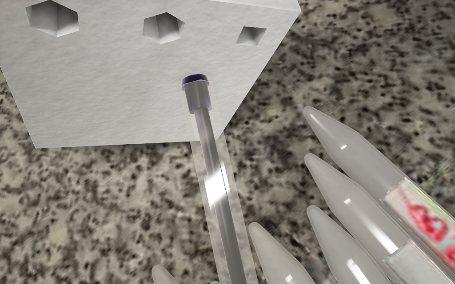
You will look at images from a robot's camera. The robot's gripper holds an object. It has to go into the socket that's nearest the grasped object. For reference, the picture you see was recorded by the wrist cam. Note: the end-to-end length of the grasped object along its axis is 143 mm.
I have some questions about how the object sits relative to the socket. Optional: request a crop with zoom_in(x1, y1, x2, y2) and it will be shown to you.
zoom_in(30, 0, 280, 250)
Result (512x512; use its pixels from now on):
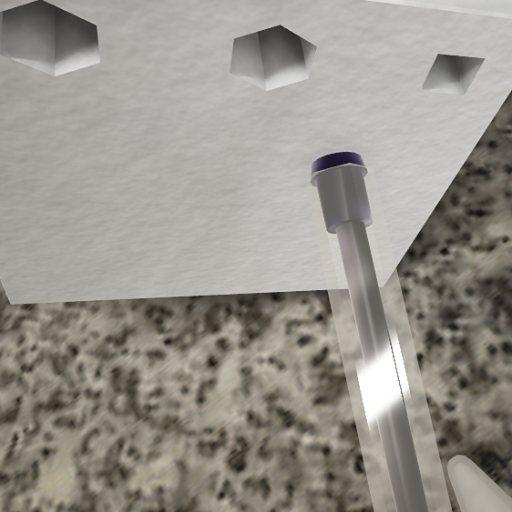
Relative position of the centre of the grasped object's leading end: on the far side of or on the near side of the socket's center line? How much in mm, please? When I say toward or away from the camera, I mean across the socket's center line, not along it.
near side, 1 mm
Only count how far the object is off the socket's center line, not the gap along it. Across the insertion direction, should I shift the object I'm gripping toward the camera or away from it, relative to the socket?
I should shift it away from the camera.
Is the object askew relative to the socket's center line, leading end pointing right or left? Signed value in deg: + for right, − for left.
-1.6
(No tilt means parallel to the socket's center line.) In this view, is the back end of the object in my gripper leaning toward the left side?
No
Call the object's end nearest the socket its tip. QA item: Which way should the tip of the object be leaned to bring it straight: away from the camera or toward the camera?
The tip should be leaned 14.0° away from the camera.
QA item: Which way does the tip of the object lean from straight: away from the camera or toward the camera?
The tip leans 14.0° toward the camera.
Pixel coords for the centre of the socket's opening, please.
[273, 59]
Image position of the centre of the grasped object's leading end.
[335, 161]
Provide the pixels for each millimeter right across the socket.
8.0
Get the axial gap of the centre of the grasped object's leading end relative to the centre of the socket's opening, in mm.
17 mm
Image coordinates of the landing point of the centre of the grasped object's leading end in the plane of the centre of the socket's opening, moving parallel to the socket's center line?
[313, 49]
